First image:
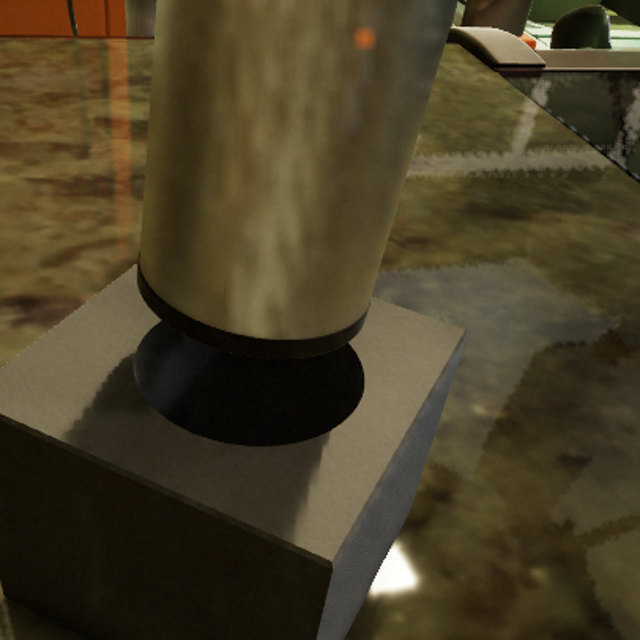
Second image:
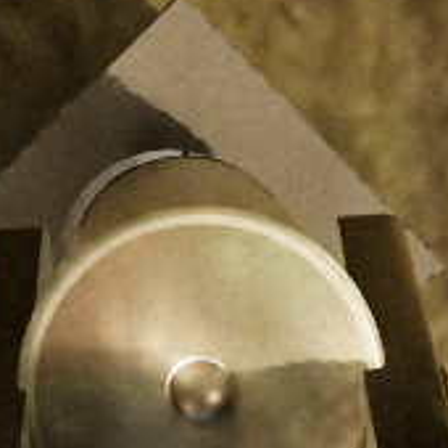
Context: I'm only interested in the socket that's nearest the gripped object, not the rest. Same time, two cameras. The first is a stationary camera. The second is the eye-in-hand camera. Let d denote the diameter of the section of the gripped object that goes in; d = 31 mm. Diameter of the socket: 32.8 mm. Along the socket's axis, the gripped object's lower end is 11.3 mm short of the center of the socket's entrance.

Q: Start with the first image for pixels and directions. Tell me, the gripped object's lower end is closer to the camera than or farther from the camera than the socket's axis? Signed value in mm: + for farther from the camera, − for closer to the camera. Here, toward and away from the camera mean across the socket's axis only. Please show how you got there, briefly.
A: Leading end at (254, 290), socket at (251, 366)
Gap along the axis ≈ 11.3 mm
Pushed straight in, it lands at (248, 357)
Its miss has a component of 8.8 px farther from the camera
Scale that way ≈ 4.3 px/mm
Offset = 8.8 / 4.3 = 2.0 mm
=> 2.0
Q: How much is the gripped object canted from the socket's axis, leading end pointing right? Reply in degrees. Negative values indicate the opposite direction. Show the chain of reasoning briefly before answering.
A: Leading end at (254, 290)
30 mm back along its center line: (295, 56)
If it were straight, that would be at (275, 55)
The difference has a component of 20.3 px right
At about 9.2 px/mm, that's 20.3 / 9.2 = 2.2 mm
Its tail end leans asin(2.2 / 30) = 4° that way, so its leading end points left
=> -4
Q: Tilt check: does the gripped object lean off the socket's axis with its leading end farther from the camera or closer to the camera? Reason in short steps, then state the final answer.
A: Leading end at (254, 290)
30 mm back along its center line: (295, 56)
If it were straight, that would be at (275, 55)
The difference has a component of 3.1 px farther from the camera
At about 3.13 px/mm, that's 3.1 / 3.13 = 1.0 mm
Its tail end leans asin(1.0 / 30) = 2° that way, so its leading end points closer to the camera
=> closer
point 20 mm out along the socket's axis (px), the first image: (263, 241)
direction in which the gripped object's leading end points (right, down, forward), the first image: [-0.20, 0.72, 0.66]
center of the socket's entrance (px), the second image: (169, 264)
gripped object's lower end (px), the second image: (185, 269)
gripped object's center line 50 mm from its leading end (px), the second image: (191, 329)
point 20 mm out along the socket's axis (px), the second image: (169, 270)
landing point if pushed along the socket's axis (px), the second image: (184, 266)
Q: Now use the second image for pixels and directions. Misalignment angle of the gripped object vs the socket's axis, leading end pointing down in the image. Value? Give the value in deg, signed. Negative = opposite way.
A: -5
